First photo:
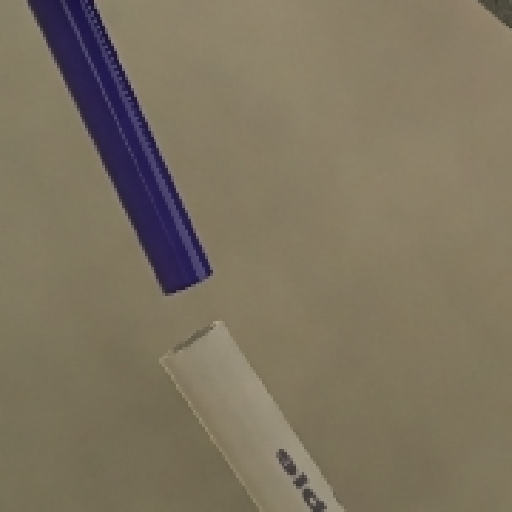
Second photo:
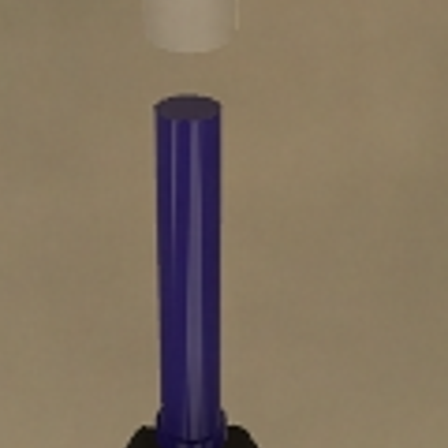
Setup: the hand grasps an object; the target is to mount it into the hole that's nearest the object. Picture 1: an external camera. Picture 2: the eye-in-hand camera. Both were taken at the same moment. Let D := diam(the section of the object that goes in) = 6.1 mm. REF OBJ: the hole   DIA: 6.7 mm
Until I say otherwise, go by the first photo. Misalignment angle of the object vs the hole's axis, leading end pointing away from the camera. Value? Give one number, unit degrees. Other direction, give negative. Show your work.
If it were straight, the object would be seen about 87° from end-on
It's seen about 81° from end-on
Its tail end leans 87 - 81 = 6° toward the camera, so its leading end points away from the camera
Final answer: +6

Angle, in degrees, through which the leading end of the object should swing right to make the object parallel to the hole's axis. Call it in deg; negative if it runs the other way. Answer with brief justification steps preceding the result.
Leading end at x=188, y=283
30 mm back along its center line: x=70, y=23
If it were straight, that would be at x=33, y=47
The difference has a component of 42.7 px right
At about 9.48 px/mm, that's 42.7 / 9.48 = 4.5 mm
Its tail end leans asin(4.5 / 30) = 9° that way, so its leading end points left
Final answer: +9

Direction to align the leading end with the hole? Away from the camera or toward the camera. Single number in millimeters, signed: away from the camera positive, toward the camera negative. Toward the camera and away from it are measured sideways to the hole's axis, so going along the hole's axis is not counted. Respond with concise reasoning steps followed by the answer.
The first photo: leading end at x=188, y=283, hole at x=190, y=340
The second photo: leading end at x=188, y=107, hole at x=190, y=29
Let g be the gap along the axis, d the offset away from the first photo's camera, and s the offset to the right in the first photo
s ≈ 3.3 mm
In the first photo it looks 5.4 mm out along the axis: 1.0 g + 0.1 d = 5.4
In the second photo it looks -0.4 mm across the axis (right is positive): -0.78 d - 0.62 s = -0.4
Solving: g = 5.6 mm, d = -2.1 mm
Final answer: +2.1

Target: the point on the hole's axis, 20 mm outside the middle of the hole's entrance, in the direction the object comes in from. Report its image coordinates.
x=90, y=189

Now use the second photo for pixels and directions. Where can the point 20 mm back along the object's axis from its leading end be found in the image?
x=189, y=295

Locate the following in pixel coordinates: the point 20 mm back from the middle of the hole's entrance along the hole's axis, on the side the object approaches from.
x=193, y=204

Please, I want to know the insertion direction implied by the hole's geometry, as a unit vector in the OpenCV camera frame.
[0.00, -0.83, -0.56]

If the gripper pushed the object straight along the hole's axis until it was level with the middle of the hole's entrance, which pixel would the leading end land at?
x=186, y=51

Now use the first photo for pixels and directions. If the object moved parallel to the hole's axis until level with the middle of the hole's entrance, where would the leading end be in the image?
x=216, y=325

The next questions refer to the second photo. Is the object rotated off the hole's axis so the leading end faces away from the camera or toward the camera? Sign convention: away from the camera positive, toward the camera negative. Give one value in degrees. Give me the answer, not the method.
+11

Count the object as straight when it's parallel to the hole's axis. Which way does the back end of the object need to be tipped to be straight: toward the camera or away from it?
The back end needs to be tipped away from the camera.
